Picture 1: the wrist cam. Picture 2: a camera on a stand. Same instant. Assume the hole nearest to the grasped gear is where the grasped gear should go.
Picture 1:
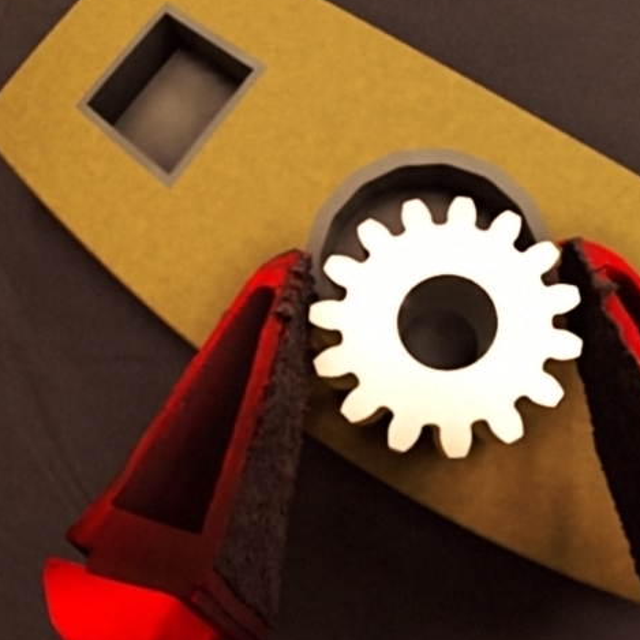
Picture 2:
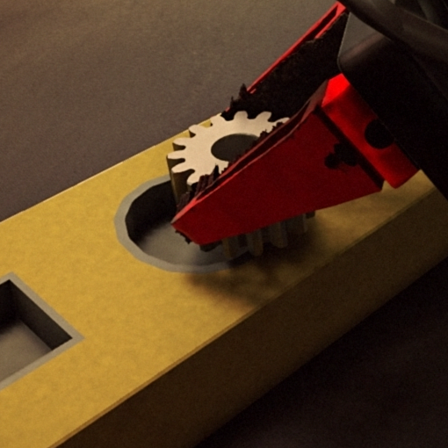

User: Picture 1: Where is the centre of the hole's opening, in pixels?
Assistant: (430, 267)
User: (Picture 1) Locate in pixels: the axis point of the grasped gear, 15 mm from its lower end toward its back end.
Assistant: (443, 333)
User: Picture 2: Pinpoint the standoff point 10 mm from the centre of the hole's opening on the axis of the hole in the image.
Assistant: (195, 193)
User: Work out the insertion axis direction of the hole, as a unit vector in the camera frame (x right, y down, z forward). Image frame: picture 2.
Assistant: [0.01, 0.79, 0.61]
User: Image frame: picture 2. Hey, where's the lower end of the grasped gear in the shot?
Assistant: (247, 214)
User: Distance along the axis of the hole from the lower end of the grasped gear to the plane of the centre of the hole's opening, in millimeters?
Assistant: 3.4 mm
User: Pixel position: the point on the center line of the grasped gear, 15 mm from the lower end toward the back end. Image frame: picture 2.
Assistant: (241, 175)
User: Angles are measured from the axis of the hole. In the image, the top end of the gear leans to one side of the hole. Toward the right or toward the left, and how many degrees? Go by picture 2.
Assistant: Toward the left, 8°
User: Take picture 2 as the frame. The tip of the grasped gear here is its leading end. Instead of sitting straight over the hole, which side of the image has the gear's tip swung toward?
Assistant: Right
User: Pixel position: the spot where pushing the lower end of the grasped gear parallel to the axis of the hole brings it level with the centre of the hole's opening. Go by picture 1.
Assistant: (438, 346)
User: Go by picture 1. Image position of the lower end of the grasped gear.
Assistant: (439, 346)
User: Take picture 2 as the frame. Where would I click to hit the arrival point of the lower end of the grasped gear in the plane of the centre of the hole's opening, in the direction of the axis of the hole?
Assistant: (247, 223)
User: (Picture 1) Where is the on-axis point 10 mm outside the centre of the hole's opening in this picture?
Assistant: (432, 260)
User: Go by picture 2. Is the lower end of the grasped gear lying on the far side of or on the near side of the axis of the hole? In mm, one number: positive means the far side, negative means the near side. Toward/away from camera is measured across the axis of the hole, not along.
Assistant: -2.5
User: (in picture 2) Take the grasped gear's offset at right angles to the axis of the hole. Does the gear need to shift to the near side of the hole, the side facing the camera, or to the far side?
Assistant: far
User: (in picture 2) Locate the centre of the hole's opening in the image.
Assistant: (196, 218)
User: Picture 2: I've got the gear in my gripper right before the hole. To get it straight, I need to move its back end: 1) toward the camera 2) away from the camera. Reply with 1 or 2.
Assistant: 1
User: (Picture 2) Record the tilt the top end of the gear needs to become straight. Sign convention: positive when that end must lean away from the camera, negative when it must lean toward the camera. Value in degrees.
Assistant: -2°
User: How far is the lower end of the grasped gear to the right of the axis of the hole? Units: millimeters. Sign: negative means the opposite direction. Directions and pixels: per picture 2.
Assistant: +16.1
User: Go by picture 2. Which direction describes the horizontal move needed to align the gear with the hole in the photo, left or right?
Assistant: Left
